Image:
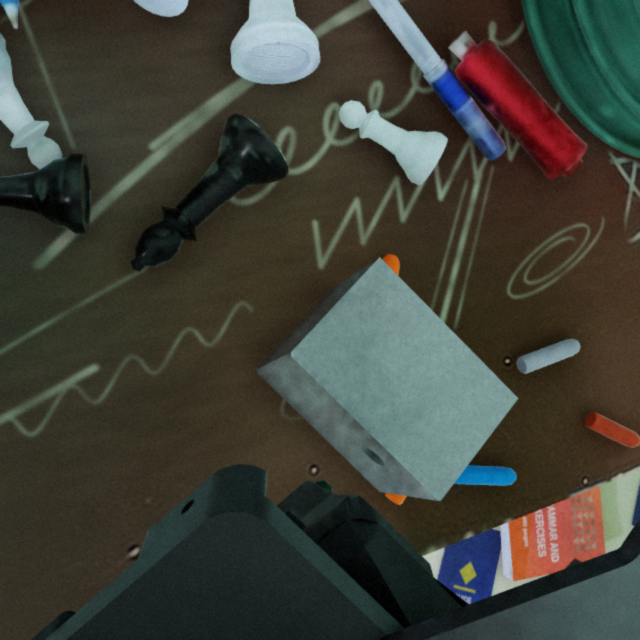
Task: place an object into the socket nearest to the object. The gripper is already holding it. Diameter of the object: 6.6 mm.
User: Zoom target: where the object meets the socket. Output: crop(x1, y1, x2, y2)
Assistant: crop(290, 390, 410, 510)
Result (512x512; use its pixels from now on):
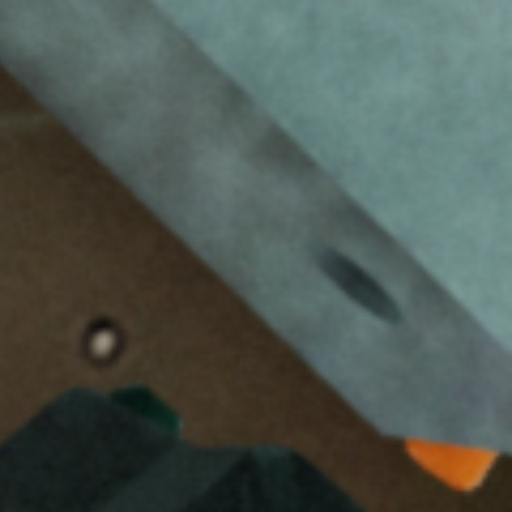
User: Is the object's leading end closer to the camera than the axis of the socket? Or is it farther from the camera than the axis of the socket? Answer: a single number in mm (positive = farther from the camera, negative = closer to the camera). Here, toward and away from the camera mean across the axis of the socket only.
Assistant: -4.3
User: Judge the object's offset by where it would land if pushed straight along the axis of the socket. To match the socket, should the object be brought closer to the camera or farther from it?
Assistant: Farther
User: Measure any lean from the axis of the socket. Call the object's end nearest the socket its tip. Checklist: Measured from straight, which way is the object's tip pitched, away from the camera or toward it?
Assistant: The tip is pitched 5° toward the camera.
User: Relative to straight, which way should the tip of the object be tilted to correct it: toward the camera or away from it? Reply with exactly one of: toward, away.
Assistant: away
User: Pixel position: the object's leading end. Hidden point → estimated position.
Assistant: [161, 402]
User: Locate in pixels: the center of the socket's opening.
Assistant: [354, 282]
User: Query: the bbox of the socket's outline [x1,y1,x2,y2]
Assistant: [306, 240, 403, 324]
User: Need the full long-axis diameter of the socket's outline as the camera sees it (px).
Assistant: 126 px
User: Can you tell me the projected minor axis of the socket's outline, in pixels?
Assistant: 30 px
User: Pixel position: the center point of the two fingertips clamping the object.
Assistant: [62, 500]
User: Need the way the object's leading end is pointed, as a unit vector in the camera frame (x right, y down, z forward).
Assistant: [0.67, -0.71, 0.23]
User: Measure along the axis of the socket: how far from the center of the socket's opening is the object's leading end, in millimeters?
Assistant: 15.7 mm
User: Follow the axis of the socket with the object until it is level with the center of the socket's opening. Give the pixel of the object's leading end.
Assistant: [310, 224]
